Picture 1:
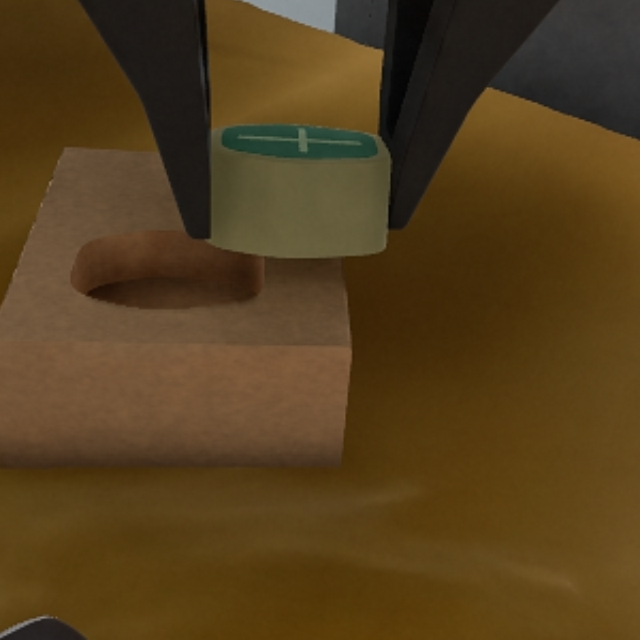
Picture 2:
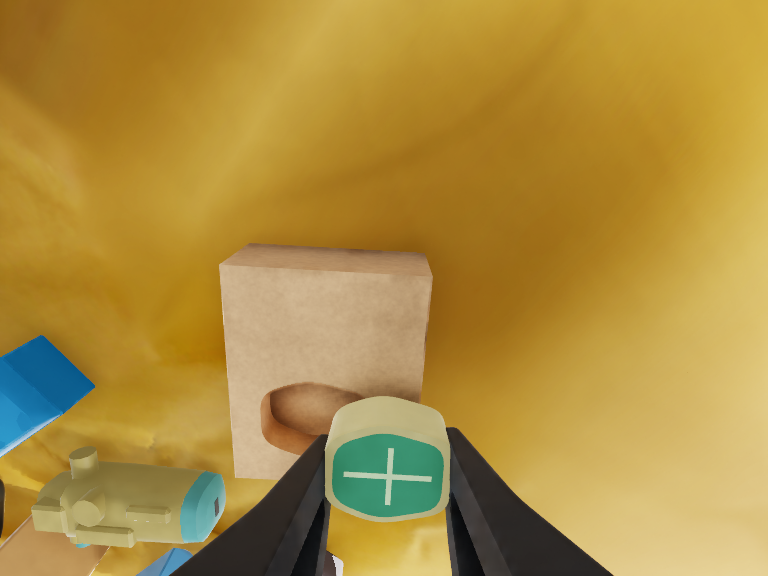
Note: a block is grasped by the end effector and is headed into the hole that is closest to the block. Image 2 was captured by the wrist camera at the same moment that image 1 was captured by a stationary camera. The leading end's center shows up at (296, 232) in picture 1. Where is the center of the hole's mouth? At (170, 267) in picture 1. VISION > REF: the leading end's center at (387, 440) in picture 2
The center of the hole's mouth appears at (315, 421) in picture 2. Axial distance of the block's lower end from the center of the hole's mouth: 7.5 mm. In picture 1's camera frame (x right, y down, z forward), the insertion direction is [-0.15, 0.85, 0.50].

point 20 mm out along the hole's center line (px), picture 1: (169, 161)
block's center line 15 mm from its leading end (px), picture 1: (300, 147)
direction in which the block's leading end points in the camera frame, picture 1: [-0.11, 0.93, 0.34]
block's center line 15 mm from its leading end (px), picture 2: (387, 473)
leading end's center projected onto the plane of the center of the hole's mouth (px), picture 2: (387, 422)
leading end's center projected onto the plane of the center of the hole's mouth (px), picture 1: (294, 269)

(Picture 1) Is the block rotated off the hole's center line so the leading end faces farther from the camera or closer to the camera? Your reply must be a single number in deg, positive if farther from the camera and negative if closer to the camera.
-10

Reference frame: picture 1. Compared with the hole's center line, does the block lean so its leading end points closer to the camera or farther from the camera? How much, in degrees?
closer, 10°

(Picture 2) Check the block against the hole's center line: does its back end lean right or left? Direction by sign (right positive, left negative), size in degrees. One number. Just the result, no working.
-1

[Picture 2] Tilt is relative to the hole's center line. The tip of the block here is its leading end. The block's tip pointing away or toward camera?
away

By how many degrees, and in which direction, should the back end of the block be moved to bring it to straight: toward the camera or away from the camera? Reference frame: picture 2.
10°, away from the camera
